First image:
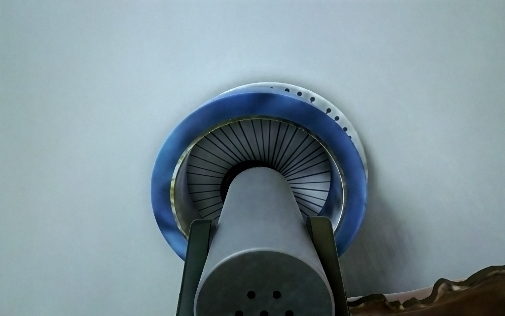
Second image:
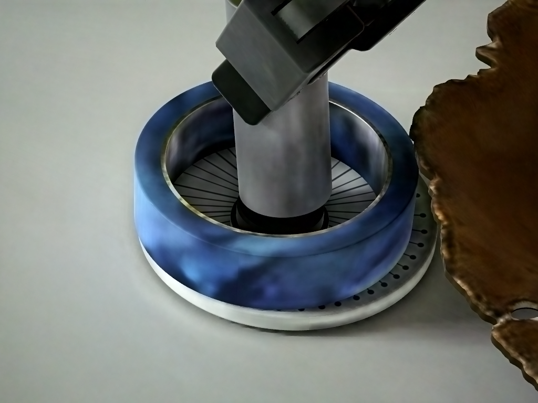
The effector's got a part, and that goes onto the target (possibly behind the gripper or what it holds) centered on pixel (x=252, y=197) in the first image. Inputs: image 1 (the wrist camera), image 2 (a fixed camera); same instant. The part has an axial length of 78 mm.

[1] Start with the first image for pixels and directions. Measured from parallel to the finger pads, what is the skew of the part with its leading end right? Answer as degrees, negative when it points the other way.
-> -1
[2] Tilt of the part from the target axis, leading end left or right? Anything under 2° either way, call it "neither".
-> neither
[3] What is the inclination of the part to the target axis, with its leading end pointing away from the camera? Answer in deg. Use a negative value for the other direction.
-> 8
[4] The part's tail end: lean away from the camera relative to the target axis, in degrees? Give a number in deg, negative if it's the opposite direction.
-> -8
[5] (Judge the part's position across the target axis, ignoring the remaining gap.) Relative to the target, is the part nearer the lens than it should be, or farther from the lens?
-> Nearer
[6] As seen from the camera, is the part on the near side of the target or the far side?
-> near
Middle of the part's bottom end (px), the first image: x=259, y=198
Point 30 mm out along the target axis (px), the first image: x=251, y=231
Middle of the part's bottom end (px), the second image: x=285, y=189
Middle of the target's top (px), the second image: x=280, y=203
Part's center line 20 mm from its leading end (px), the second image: x=282, y=140
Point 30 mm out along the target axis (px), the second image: x=285, y=134
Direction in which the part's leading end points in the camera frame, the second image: [0.05, 0.80, 0.60]
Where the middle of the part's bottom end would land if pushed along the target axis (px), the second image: x=285, y=196
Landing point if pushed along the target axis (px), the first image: x=259, y=195
